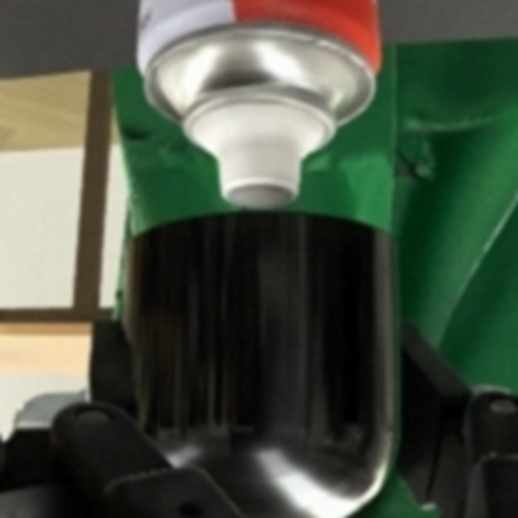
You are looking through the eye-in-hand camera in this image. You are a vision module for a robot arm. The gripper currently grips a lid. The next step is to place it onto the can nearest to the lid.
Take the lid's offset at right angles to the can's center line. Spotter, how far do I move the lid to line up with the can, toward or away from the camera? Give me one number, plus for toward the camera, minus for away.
-2.8 mm
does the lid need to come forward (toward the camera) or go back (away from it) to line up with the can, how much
back, 2.8 mm
